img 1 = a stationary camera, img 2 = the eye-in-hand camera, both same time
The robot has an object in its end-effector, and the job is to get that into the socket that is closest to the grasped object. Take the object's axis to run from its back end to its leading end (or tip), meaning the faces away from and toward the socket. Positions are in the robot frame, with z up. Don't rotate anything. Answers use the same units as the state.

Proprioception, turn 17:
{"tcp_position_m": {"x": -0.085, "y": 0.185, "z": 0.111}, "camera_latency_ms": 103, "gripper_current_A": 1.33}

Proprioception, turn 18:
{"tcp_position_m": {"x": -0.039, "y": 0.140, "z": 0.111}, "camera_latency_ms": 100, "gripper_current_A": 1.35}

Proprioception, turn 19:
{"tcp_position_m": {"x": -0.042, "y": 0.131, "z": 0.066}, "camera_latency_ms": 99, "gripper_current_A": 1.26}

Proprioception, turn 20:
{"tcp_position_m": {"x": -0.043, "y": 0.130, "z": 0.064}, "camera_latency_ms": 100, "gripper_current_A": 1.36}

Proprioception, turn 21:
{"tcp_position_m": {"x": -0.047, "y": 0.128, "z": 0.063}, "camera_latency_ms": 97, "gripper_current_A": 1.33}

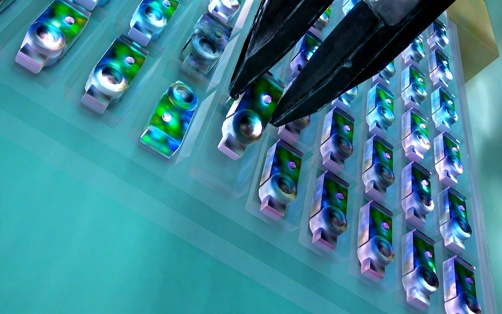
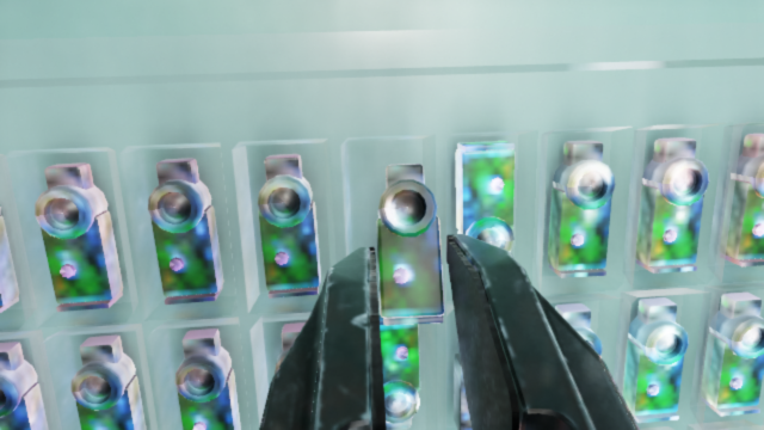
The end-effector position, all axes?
{"x": -0.047, "y": 0.128, "z": 0.063}

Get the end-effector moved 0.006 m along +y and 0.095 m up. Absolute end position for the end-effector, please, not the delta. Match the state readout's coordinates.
{"x": -0.047, "y": 0.134, "z": 0.158}

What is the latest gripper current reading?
1.33 A

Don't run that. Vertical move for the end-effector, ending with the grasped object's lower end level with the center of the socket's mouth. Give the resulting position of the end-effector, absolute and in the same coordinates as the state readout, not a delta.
{"x": -0.047, "y": 0.128, "z": 0.053}

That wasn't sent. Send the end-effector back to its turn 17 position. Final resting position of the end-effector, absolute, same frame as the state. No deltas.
{"x": -0.085, "y": 0.185, "z": 0.111}
